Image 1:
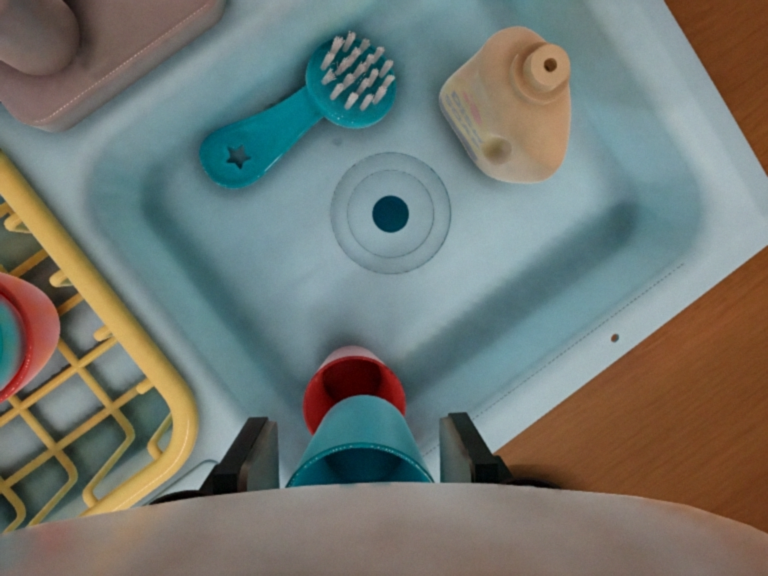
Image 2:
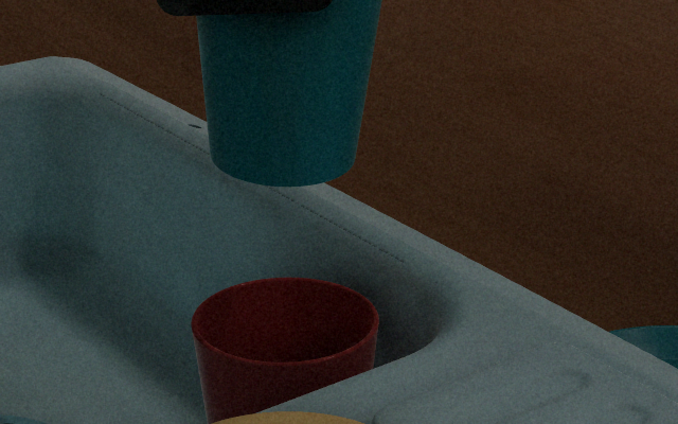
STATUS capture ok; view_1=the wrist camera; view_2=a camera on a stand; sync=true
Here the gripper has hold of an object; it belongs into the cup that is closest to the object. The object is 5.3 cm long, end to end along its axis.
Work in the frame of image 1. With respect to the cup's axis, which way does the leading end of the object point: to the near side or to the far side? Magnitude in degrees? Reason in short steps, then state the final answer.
Leading end at (363, 439)
30 mm back along its center line: (362, 480)
If it were straight, that would be at (368, 474)
The difference has a component of 4.6 px to the far side
At about 3.38 px/mm, that's 4.6 / 3.38 = 1.4 mm
Its rear end leans asin(1.4 / 30) = 3° that way, so its leading end points to the near side
Answer: 3° to the near side
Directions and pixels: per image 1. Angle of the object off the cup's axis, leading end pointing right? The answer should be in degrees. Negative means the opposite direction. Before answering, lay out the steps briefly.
Leading end at (363, 439)
30 mm back along its center line: (362, 480)
If it were straight, that would be at (368, 474)
The difference has a component of 6.3 px left
At about 3.5 px/mm, that's 6.3 / 3.5 = 1.8 mm
Its rear end leans asin(1.8 / 30) = 3° that way, so its leading end points right
Answer: 3
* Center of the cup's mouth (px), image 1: (354, 406)
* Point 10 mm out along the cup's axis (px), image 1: (355, 414)
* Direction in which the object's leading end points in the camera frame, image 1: [-0.02, -0.13, 0.99]
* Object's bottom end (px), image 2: (282, 155)
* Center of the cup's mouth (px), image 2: (285, 318)
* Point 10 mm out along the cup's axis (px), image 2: (284, 277)
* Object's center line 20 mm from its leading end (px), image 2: (285, 68)
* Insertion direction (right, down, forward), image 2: [0.01, 0.91, 0.41]
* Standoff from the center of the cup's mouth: 38.1 mm
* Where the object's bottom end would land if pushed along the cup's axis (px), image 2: (286, 314)
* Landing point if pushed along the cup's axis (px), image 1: (359, 407)
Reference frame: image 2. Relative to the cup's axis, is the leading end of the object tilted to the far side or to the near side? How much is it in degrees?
3° to the far side
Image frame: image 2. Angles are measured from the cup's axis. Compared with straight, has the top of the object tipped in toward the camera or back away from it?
It has tipped 3 degrees in toward the camera.
